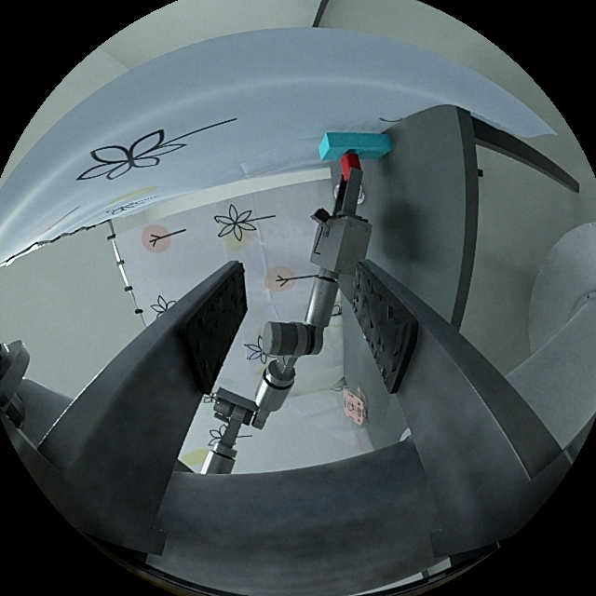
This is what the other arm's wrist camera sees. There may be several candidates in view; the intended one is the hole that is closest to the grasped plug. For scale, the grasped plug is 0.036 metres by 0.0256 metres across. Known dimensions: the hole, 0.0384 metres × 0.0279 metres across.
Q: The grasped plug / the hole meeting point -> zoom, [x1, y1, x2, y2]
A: [300, 120, 400, 220]
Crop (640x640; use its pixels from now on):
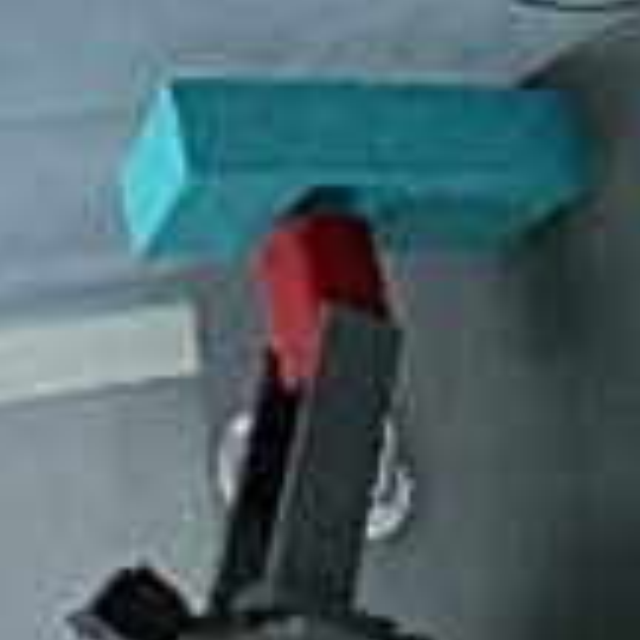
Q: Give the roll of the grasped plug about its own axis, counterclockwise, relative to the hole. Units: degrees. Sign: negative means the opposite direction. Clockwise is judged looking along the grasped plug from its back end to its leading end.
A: -3
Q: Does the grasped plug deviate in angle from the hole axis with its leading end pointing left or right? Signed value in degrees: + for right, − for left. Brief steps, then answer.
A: Leading end at (312, 232)
20 mm back along its center line: (325, 293)
If it were straight, that would be at (324, 293)
The difference has a component of 0.5 px right
At about 3.39 px/mm, that's 0.5 / 3.39 = 0.1 mm
Its back end leans asin(0.1 / 20) = 0° that way
=> 0
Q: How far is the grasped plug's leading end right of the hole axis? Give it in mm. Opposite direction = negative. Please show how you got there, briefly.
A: Leading end at (312, 232), hole at (336, 208)
Gap along the axis ≈ 1.9 mm
Pushed straight in, it lands at (311, 226)
Its miss has a component of 28.6 px left
Scale that way ≈ 3.42 px/mm
Offset = 28.6 / 3.42 = 8.4 mm
=> -8.4
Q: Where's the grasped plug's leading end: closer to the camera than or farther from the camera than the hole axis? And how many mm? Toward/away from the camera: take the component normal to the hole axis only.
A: Hard to tell from this view: probably between 4.0 mm closer and 18.0 mm farther. I'd look again from closer, or from another side.
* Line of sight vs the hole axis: 70°
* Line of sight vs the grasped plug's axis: 72°
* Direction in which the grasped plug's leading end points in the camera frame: [-0.17, -0.94, -0.28]
